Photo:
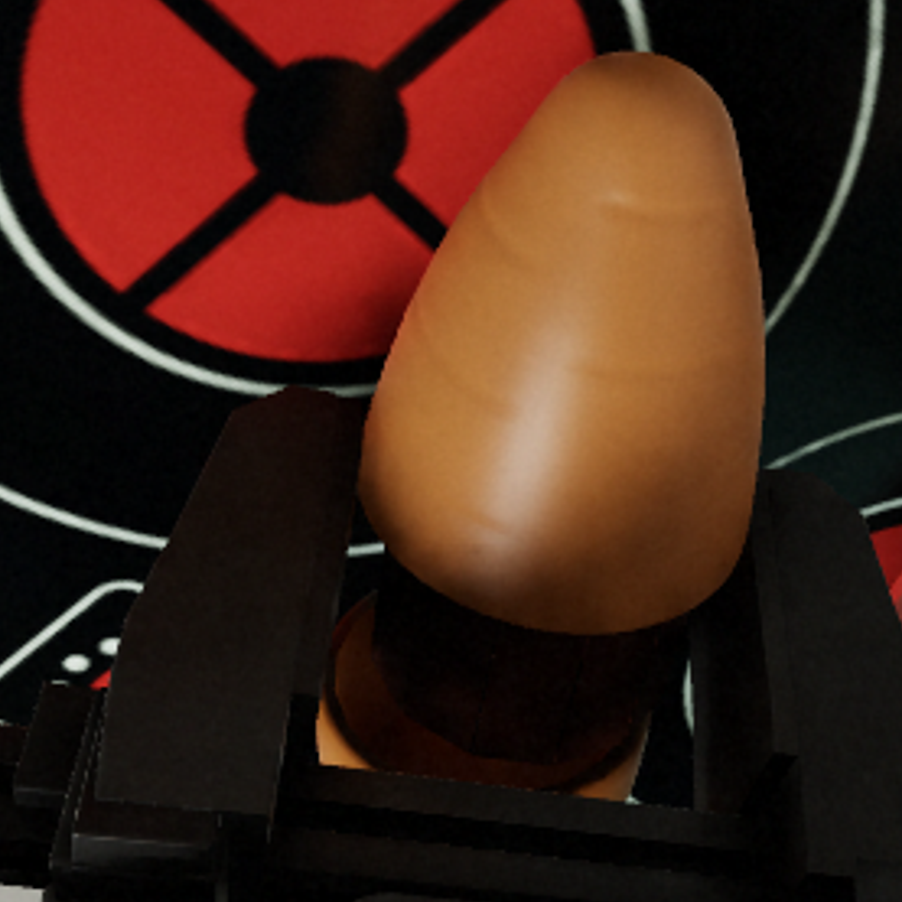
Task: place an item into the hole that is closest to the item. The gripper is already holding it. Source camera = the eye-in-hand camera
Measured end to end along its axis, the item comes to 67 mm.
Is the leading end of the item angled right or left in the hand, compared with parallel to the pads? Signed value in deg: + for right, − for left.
1
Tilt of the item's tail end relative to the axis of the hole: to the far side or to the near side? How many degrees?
0°
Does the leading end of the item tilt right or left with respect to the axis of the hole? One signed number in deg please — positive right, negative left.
-5
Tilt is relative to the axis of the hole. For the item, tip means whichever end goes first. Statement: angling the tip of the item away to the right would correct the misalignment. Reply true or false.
true
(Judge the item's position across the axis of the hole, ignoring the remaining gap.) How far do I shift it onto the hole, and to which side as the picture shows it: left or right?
3.1 mm to the left
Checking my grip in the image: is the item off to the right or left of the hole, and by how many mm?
Right, 3.1 mm
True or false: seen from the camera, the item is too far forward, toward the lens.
True
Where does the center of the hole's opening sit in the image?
(487, 676)
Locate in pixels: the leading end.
(519, 649)
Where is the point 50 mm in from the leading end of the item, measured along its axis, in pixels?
(615, 249)
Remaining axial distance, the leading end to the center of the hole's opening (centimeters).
0.73 cm
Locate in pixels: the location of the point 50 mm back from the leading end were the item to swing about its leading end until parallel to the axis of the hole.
(565, 239)
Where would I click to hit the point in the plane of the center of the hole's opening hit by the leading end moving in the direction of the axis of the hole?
(514, 695)
